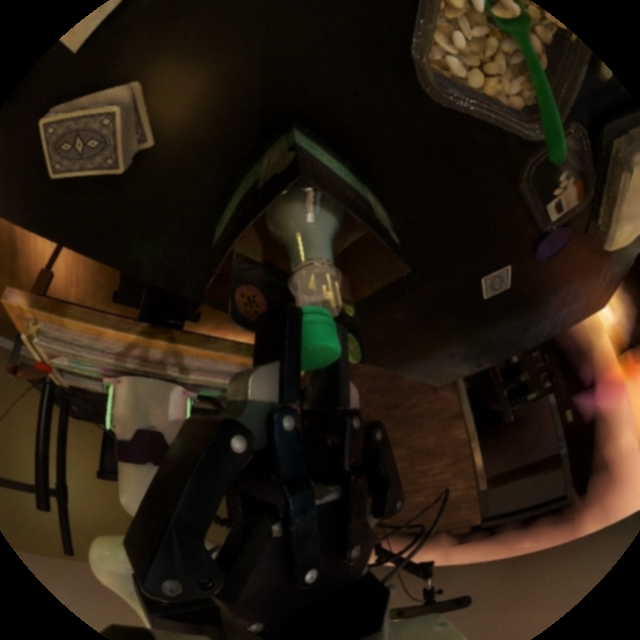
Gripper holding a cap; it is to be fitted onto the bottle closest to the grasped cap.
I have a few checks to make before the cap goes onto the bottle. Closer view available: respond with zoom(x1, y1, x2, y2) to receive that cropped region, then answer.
zoom(230, 260, 370, 400)
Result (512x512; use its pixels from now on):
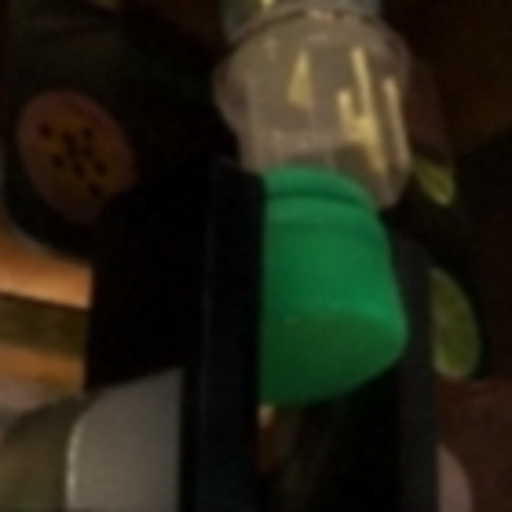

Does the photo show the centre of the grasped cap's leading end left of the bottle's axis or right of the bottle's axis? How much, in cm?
left, 0.8 cm

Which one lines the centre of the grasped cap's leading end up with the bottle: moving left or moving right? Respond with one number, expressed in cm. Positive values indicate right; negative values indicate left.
0.8

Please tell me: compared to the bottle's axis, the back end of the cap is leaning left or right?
right

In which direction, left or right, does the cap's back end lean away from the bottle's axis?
right

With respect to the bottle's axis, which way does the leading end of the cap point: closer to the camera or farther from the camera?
farther

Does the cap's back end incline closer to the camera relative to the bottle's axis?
yes
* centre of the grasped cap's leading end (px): (272, 230)
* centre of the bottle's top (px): (328, 185)
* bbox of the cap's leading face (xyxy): [169, 166, 373, 283]
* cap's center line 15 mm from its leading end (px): (294, 340)
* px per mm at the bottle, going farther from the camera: 4.2
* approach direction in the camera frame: [-0.13, -0.86, 0.49]
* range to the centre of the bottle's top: 11.9 cm
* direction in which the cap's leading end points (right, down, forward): [-0.19, -0.82, 0.53]
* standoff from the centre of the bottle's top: 0.5 cm
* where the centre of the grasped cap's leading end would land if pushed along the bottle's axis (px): (268, 193)
